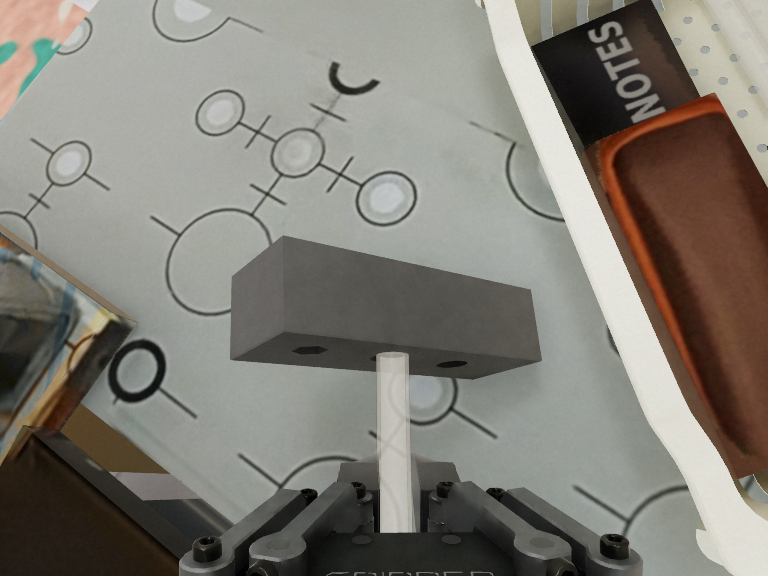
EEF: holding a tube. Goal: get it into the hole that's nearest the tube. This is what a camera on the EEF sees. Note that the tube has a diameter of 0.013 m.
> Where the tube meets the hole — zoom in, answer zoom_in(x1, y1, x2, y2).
zoom_in(310, 320, 470, 480)
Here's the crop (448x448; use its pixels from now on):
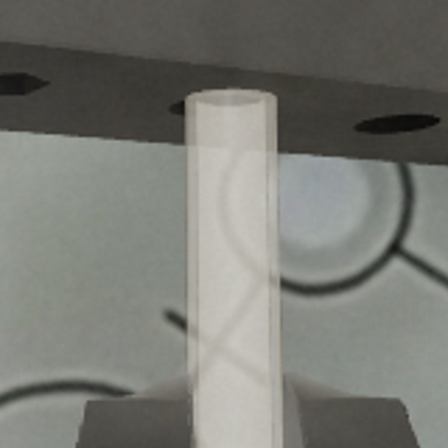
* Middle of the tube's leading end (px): x=230, y=98
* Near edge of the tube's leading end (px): x=230, y=88
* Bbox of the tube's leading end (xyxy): [185, 89, 276, 107]
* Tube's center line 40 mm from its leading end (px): x=234, y=391
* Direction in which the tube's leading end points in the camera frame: [-0.01, -0.95, 0.32]
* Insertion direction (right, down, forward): [-0.07, -0.94, 0.33]

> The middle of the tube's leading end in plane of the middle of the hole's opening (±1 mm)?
Yes
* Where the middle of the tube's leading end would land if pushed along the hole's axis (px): x=230, y=95

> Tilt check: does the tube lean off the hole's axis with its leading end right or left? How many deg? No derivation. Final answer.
Right, 3 deg

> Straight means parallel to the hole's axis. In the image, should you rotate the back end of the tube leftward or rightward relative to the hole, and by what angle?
Rightward, 3°

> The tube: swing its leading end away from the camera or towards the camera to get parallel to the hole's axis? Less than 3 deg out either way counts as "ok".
ok

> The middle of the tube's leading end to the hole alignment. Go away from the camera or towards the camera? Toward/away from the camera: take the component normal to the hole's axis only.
Away

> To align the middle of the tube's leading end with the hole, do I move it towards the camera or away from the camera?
Away
